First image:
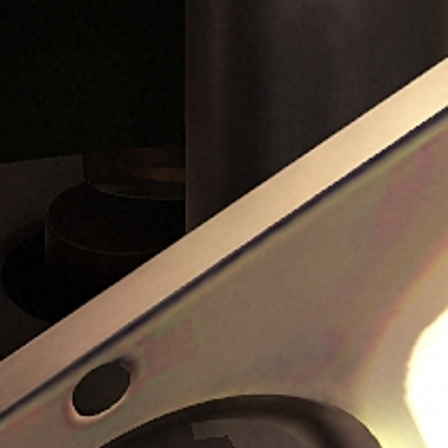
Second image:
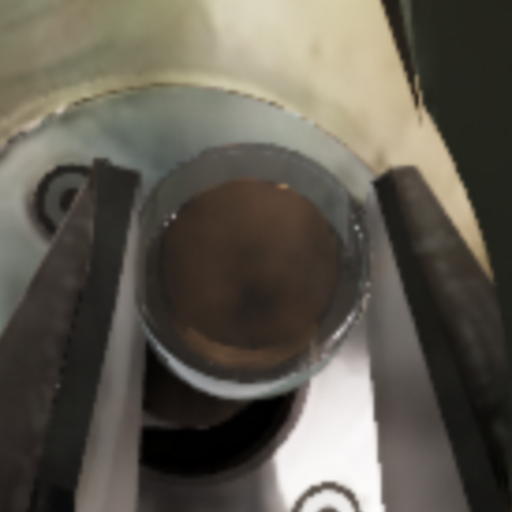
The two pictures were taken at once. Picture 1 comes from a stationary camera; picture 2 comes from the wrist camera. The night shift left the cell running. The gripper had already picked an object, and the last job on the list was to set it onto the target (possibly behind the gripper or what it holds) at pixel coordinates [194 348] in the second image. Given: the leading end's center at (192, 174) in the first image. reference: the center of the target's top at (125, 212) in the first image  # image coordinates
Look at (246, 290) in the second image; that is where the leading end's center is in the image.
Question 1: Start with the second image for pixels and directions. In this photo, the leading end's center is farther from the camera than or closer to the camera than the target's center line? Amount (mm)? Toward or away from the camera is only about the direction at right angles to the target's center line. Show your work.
The second image: leading end at (246, 290), target at (194, 348)
The first image: leading end at (192, 174), target at (125, 212)
Let g be the gap along the axis, d the offset away from the second image's camera, and s the offset downward in the second image
s ≈ -4.7 mm
In the second image it looks 6.9 mm out along the axis: 0.25 g + 0.97 d + 0.07 s = 6.9
In the first image it looks 4.2 mm out along the axis: 0.87 g - 0.35 d - 0.34 s = 4.2
Solving: g = 5.4 mm, d = 6.1 mm
Answer: 6.1 mm farther
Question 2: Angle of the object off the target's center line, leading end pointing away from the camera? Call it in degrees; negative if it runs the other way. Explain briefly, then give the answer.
Leading end at (246, 290)
10 mm back along its center line: (248, 272)
If it were straight, that would be at (274, 280)
The difference has a component of 21.0 px closer to the camera
At about 9.2 px/mm, that's 21.0 / 9.2 = 2.3 mm
Its tail end leans asin(2.3 / 10) = 13° that way, so its leading end points farther from the camera
Answer: +13
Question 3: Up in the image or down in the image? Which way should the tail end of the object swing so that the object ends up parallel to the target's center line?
Down
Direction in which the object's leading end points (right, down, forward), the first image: [0.05, 0.98, 0.21]
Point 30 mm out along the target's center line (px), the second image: (277, 330)
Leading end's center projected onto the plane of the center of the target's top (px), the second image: (232, 295)
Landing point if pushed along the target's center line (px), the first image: (192, 216)
